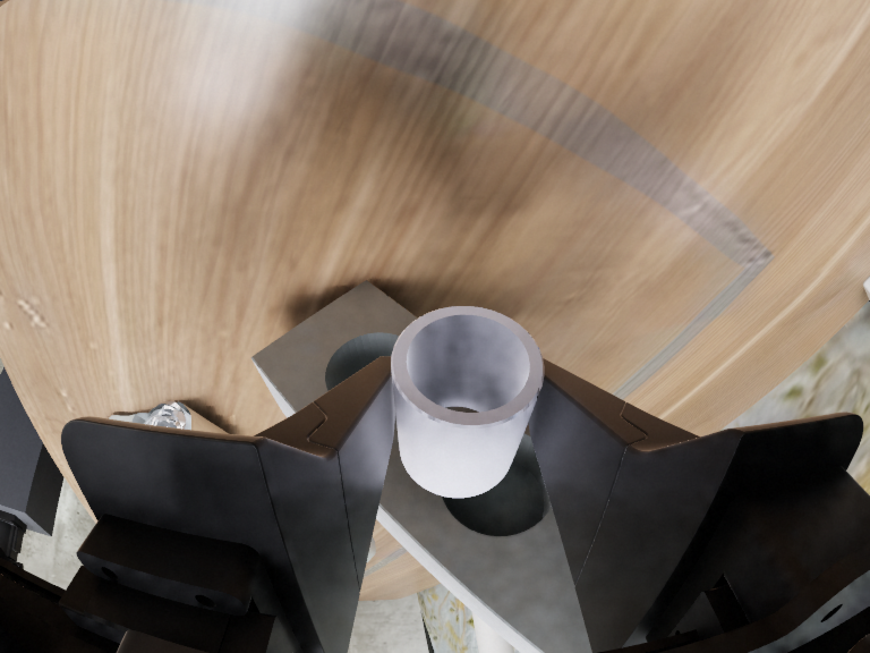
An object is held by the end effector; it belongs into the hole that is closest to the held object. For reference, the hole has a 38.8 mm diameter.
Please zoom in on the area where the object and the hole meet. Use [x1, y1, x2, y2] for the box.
[220, 263, 610, 653]
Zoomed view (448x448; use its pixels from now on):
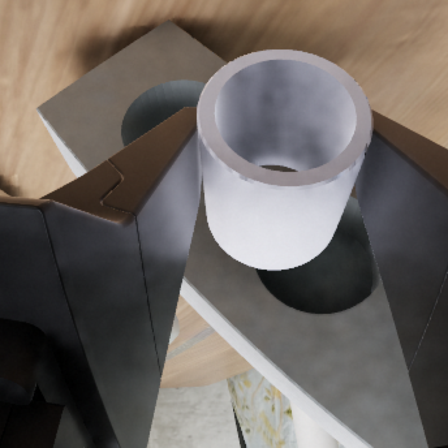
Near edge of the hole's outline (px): (313, 313)
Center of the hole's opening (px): (321, 248)
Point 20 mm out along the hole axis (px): (328, 219)
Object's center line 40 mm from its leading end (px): (285, 112)
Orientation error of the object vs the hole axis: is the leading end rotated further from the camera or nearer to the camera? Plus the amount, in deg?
Nearer, 1.5 degrees
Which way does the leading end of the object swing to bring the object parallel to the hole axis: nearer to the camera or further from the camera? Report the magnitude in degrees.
Further, 1.5 degrees
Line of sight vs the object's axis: 27.1 degrees
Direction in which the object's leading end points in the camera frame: [-0.02, 0.67, 0.74]
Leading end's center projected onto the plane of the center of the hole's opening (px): (272, 237)
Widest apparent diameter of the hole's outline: 136 px
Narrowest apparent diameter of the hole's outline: 124 px
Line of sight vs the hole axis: 22.0 degrees
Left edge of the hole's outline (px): (253, 240)
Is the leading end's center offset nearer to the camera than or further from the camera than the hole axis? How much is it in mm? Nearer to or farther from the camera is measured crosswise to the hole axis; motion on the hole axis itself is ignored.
Further, 1.6 mm
